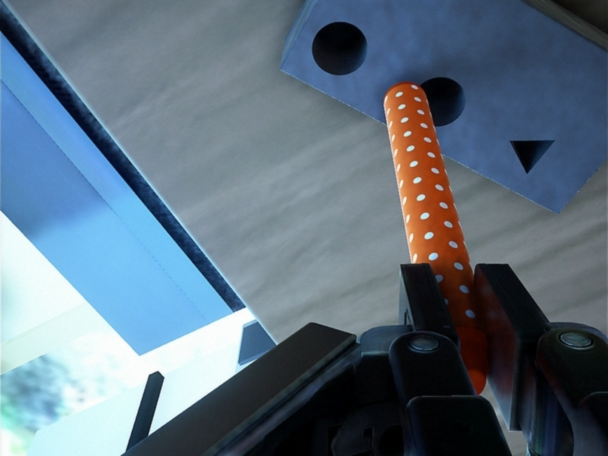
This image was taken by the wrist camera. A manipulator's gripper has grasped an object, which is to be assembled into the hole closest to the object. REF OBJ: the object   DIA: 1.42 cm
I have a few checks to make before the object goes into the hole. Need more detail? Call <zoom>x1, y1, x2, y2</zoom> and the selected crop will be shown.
<zoom>290, 40, 500, 250</zoom>
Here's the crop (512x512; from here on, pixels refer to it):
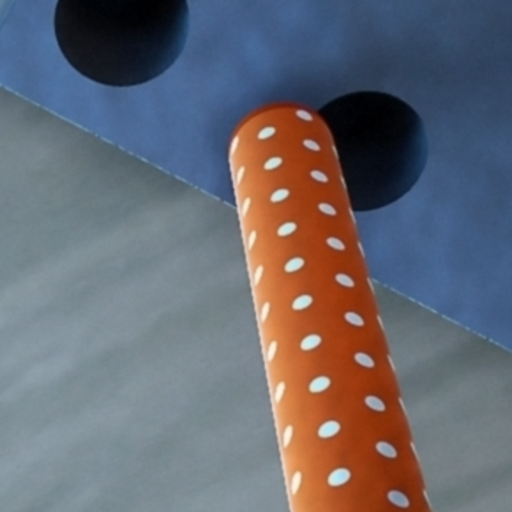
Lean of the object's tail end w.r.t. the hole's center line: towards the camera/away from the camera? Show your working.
Leading end at x=279, y=145
50 mm back along its center line: x=328, y=369
If it were straight, that would be at x=310, y=328
The difference has a component of 45.8 px away from the camera
At about 7.53 px/mm, that's 45.8 / 7.53 = 6.1 mm
Its tail end leans asin(6.1 / 50) = 7° that way, so its leading end points towards the camera
=> Away
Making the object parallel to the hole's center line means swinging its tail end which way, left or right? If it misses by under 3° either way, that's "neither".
neither
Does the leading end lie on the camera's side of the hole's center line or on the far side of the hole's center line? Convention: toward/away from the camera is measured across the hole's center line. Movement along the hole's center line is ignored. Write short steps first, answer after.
Leading end at x=279, y=145, hole at x=362, y=152
Gap along the axis ≈ 6.4 mm
Pushed straight in, it lands at x=276, y=126
Its miss has a component of 46.1 px towards the camera
Scale that way ≈ 6.58 px/mm
Offset = 46.1 / 6.58 = 7.0 mm
=> Camera's side
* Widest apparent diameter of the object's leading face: 104 px
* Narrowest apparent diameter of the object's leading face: 87 px
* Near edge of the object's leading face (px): x=269, y=101
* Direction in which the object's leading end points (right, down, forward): [-0.01, -0.65, 0.76]
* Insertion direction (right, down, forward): [0.04, -0.56, 0.83]
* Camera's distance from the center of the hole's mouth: 25.7 cm
